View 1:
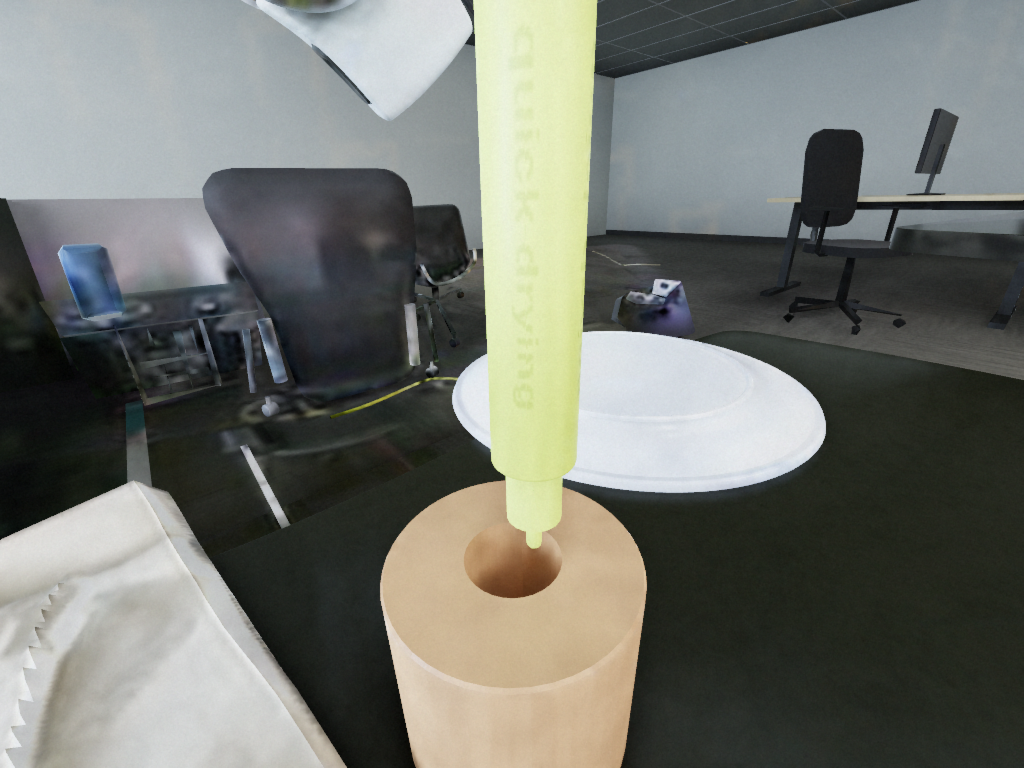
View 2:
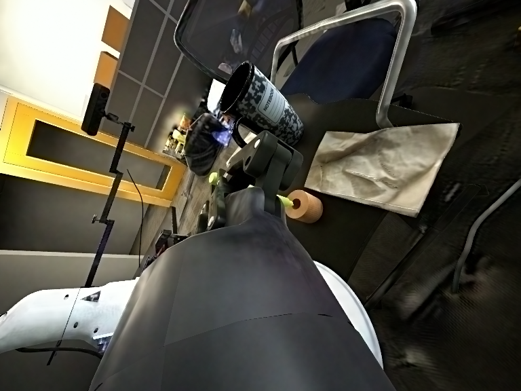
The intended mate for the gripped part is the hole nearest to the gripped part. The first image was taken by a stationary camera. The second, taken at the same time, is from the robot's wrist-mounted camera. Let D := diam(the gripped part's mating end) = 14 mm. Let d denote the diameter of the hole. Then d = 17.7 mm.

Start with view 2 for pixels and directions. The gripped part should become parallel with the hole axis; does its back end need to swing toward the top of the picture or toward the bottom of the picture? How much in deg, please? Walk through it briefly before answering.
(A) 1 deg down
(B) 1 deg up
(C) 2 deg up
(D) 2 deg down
Leading end at [293, 205]
50 mm back along its center line: [271, 197]
If it were straight, that would be at [271, 196]
The difference has a component of 1.1 px toward the bottom of the picture
At about 0.73 px/mm, that's 1.1 / 0.73 = 1.5 mm
Its back end leans asin(1.5 / 50) = 2° that way, so its leading end points toward the top of the picture
=> C
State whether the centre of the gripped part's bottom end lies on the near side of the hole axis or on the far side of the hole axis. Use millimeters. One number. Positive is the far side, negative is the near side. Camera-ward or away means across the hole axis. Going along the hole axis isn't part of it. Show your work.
View 2: leading end at [293, 205], hole at [295, 203]
View 1: leading end at [534, 546], hole at [512, 556]
Let g be the gap along the axis, d the offset away from view 2's camera, and s the offset downward in view 2
s ≈ 3.0 mm
In view 2 it looks 2.9 mm out along the axis: 0.63 g + 0.78 d - 0.01 s = 2.9
In view 1 it looks 1.5 mm out along the axis: 0.7 g - 0.48 d + 0.52 s = 1.5
Solving: g = 1.6 mm, d = 2.5 mm
=> 2.5
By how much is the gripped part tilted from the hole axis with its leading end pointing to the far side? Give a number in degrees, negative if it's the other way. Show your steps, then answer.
Leading end at [293, 205]
50 mm back along its center line: [271, 197]
If it were straight, that would be at [271, 196]
The difference has a component of 0.5 px to the near side
At about 0.5 px/mm, that's 0.5 / 0.5 = 1.0 mm
Its back end leans asin(1.0 / 50) = 1° that way, so its leading end points to the far side
=> 1
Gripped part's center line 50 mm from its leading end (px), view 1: [533, 257]
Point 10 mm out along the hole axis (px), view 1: [511, 511]
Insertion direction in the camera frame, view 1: [0.03, 0.92, 0.40]
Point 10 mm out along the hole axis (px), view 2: [291, 202]
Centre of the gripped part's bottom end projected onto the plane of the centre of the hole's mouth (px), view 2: [293, 205]
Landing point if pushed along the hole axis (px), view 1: [534, 553]
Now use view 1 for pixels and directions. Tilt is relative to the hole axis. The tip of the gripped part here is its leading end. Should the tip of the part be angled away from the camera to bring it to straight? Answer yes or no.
yes
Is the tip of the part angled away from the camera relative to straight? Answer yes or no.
no
